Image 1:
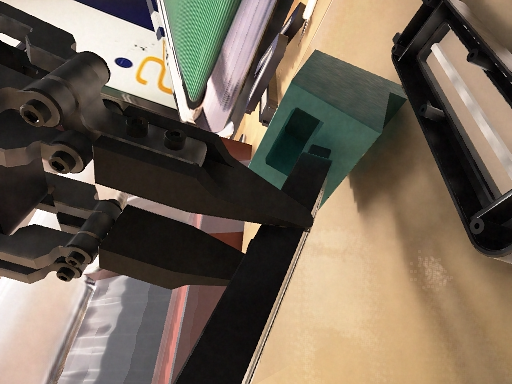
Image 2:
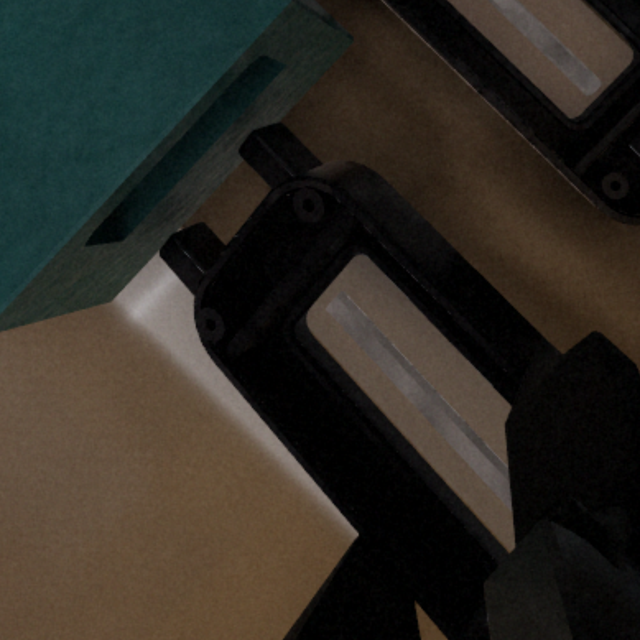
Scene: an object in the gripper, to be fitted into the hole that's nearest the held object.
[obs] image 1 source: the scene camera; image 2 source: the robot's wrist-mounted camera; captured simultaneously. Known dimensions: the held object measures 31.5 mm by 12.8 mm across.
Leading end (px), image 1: (315, 169)
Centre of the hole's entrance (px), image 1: (291, 143)
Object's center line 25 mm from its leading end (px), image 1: (298, 206)
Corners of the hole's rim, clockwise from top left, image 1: (294, 105), (324, 122), (289, 177), (263, 162)
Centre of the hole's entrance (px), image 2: (187, 152)
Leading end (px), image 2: (218, 186)
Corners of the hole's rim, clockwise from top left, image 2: (259, 53), (287, 64), (123, 241), (78, 247)
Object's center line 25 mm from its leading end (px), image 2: (345, 324)
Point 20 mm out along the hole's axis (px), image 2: (297, 271)
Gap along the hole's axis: 2.6 mm
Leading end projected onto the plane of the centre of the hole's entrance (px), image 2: (205, 172)
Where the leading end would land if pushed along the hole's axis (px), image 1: (316, 166)

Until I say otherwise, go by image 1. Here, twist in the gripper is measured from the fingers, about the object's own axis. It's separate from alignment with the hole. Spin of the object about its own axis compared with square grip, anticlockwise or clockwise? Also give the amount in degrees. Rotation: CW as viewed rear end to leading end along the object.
11° anticlockwise

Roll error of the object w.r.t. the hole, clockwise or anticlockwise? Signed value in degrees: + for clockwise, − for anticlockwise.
-17

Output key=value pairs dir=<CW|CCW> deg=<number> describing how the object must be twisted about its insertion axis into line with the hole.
dir=CW deg=17

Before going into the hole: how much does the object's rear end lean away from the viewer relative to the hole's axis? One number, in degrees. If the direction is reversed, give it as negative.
-1

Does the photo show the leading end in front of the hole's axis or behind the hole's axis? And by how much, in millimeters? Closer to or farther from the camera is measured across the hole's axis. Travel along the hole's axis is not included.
4.9 mm behind

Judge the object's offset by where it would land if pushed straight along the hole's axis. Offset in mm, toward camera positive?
-4.9 mm

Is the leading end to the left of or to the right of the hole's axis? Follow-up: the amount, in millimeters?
13.9 mm right

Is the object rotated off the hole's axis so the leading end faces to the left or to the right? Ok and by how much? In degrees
1° right
